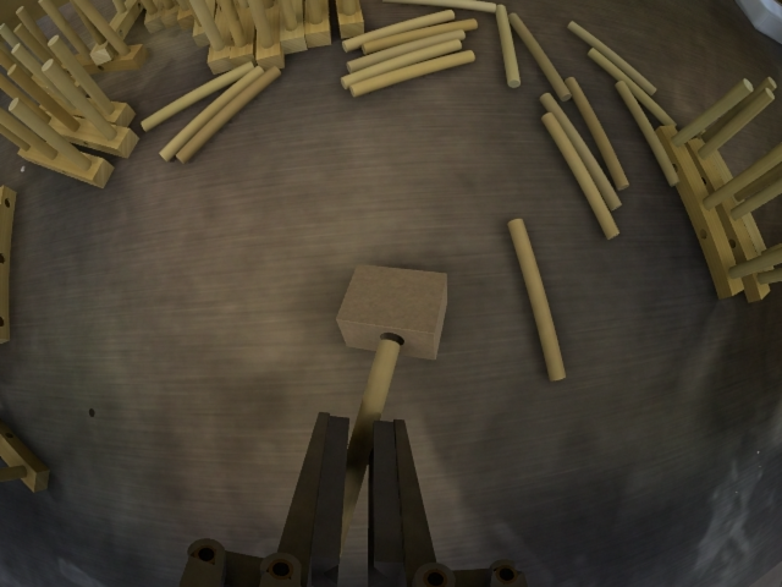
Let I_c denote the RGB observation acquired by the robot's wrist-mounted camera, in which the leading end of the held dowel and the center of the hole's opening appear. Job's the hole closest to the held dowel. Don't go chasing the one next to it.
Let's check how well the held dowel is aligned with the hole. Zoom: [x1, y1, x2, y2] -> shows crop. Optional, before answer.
[320, 300, 450, 430]
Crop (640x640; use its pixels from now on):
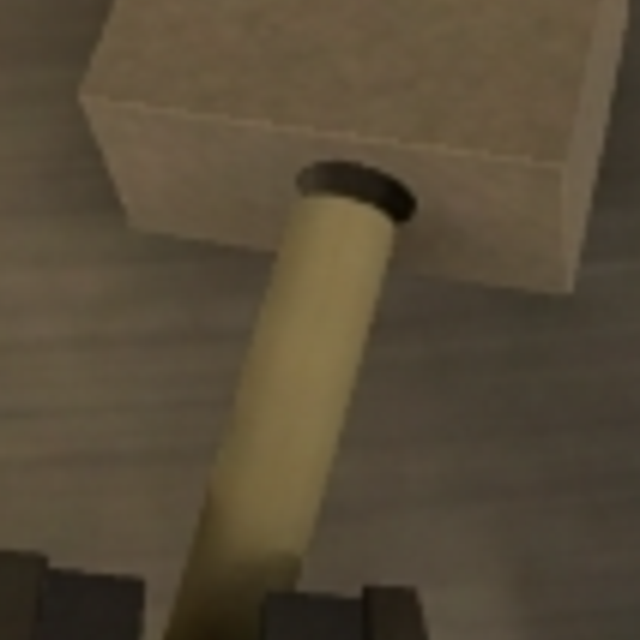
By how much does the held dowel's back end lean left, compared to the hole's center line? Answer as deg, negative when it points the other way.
0
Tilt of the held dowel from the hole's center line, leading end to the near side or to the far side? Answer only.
Near side
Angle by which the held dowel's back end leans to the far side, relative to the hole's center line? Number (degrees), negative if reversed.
8
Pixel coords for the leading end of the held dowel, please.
(345,214)
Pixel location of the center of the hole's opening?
(356,194)
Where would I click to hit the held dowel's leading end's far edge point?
(340,232)
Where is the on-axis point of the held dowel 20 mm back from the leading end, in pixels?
(285,423)
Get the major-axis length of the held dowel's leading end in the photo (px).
107 px
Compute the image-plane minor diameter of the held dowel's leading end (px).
38 px
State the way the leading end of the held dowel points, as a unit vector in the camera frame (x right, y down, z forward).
[0.25, -0.84, 0.47]
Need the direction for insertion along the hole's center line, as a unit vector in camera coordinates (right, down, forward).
[0.24, -0.77, 0.59]
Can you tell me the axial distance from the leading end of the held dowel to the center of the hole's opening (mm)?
4 mm
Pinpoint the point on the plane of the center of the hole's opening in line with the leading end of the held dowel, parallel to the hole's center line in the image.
(355,180)
